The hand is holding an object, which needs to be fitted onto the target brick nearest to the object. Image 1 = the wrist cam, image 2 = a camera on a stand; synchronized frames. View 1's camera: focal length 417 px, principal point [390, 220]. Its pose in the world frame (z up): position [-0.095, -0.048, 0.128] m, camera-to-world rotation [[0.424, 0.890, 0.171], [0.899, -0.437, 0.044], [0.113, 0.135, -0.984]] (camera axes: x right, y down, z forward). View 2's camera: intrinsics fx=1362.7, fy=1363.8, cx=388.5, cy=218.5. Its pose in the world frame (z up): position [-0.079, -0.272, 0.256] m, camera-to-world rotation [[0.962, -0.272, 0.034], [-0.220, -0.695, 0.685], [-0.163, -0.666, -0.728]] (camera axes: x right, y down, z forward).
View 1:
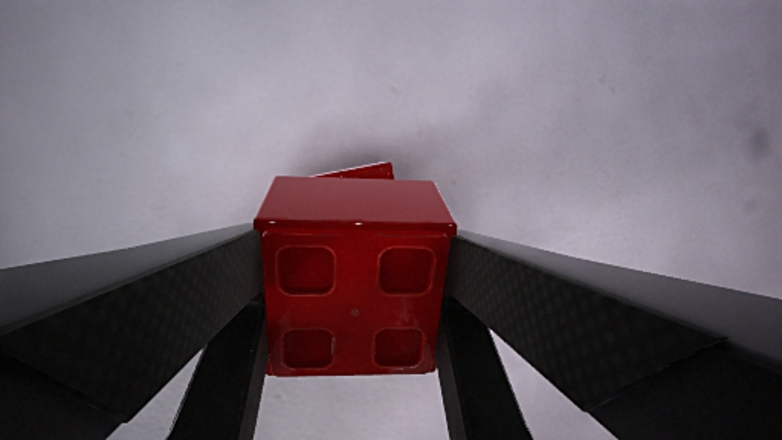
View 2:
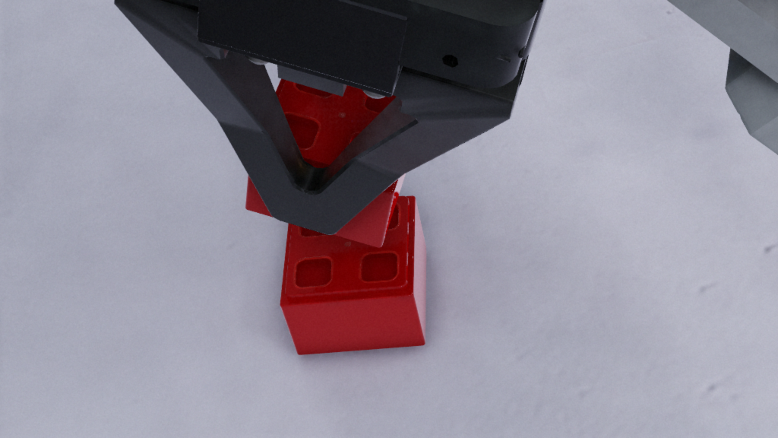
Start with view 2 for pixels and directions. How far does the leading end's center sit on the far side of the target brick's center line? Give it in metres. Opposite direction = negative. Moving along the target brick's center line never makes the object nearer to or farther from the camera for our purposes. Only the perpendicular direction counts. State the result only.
+0.0017
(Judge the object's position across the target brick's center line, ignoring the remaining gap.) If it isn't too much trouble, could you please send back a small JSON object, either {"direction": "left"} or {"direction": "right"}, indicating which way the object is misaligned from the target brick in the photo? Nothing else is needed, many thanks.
{"direction": "right"}
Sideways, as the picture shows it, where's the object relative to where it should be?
Too far right
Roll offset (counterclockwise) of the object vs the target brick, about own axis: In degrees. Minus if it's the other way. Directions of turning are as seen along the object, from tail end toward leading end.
-13
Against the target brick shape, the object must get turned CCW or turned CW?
CCW
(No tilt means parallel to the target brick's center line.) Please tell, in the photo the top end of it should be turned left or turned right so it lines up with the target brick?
left
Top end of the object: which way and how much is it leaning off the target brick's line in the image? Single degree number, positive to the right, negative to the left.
16°
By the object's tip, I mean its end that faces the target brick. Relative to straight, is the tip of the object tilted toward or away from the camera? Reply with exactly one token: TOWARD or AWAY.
AWAY
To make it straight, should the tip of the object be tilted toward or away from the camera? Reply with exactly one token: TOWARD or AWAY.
TOWARD
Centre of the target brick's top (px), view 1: [344, 233]
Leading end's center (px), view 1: [353, 248]
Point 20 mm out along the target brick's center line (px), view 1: [344, 248]
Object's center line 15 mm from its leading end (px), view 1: [354, 290]
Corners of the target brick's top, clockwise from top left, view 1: [276, 189], [388, 167], [408, 274], [301, 297]
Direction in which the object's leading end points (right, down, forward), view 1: [-0.09, -0.43, 0.90]
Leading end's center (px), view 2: [331, 177]
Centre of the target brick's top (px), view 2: [347, 243]
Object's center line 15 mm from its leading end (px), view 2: [339, 133]
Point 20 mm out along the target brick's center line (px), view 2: [331, 185]
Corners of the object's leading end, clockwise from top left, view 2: [285, 110], [414, 146], [381, 249], [244, 209]
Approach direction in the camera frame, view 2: [0.16, 0.67, 0.73]
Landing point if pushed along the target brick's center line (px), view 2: [348, 237]
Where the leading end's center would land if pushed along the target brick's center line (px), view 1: [351, 232]
